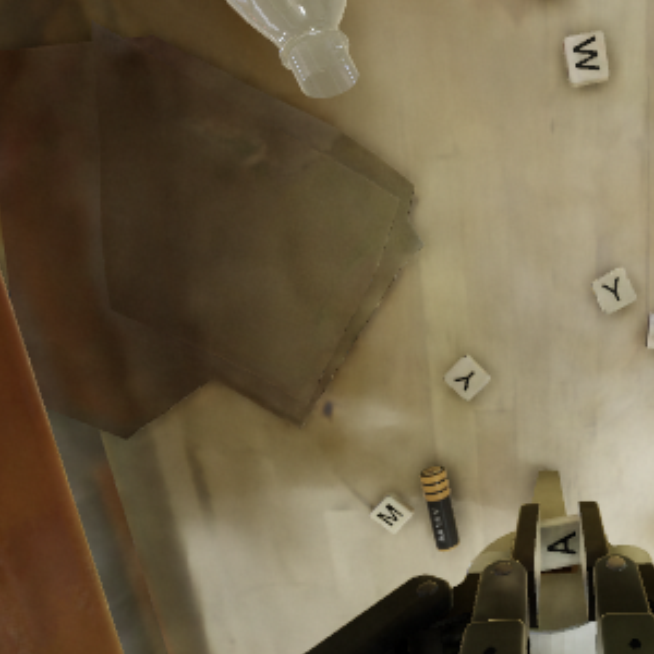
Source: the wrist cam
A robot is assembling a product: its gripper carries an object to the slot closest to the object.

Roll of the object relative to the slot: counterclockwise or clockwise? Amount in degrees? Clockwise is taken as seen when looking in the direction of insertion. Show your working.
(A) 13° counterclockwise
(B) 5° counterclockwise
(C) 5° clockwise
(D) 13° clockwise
Across its leading end, its midline runs from (535, 569) to (584, 559)
Matched to the slot, that would run from (535, 565) to (585, 563)
So it's rolled about 13° counterclockwise
Answer: A

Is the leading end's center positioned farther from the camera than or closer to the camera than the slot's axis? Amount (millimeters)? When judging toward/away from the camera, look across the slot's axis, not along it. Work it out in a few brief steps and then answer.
Leading end at (560, 564), slot at (546, 568)
Gap along the axis ≈ 3.5 mm
Pushed straight in, it lands at (560, 572)
Its miss has a component of 5.5 px closer to the camera
Scale that way ≈ 1.76 px/mm
Offset = 5.5 / 1.76 = 3.1 mm
Answer: 3.1 mm closer

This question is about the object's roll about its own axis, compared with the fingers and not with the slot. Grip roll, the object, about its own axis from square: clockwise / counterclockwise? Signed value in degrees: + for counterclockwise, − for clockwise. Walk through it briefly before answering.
Across its leading end, its midline runs from (535, 569) to (584, 559)
Square in the fingers, that would run from (535, 565) to (585, 563)
So it's rolled about 13° counterclockwise
Answer: +13

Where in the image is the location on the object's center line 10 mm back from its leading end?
(559, 541)

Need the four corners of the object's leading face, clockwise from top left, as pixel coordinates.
(534, 565), (582, 555), (585, 563), (536, 573)

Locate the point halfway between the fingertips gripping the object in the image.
(559, 526)

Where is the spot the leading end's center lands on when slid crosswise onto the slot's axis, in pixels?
(545, 560)

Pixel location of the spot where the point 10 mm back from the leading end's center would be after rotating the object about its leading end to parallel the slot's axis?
(559, 541)
